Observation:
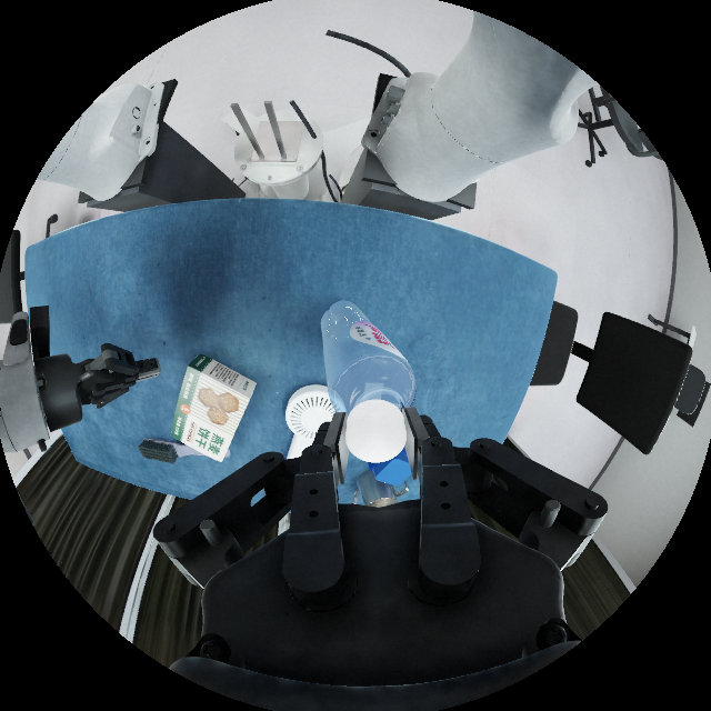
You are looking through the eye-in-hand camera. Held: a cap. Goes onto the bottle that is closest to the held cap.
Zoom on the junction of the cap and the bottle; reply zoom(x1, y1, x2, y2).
zoom(290, 330, 430, 470)
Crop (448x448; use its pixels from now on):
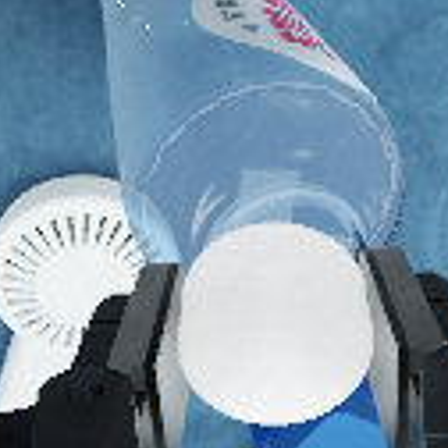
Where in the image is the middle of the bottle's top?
(287, 263)
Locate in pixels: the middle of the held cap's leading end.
(274, 304)
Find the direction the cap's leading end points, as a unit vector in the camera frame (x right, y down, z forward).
[0.05, -0.27, 0.96]
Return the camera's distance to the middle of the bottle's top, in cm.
15.2 cm
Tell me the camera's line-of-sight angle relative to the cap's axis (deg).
31.4°
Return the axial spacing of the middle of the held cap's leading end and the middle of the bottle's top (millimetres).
13 mm
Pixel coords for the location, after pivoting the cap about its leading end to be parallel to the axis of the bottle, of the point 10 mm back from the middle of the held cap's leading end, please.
(287, 340)
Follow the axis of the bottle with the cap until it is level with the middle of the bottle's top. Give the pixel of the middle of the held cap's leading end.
(259, 264)
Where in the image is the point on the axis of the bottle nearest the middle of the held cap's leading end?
(304, 302)
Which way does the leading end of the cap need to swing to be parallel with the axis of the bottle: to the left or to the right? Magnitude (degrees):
Left, 8.9°
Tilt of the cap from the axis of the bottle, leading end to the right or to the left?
Right
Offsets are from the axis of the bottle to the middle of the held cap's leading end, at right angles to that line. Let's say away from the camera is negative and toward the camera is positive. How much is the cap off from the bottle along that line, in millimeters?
+2 mm
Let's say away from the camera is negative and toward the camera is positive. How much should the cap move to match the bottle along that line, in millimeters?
-2 mm
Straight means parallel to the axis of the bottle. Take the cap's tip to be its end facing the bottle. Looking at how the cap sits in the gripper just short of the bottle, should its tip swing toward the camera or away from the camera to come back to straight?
Its tip should swing 9.5° toward the camera.
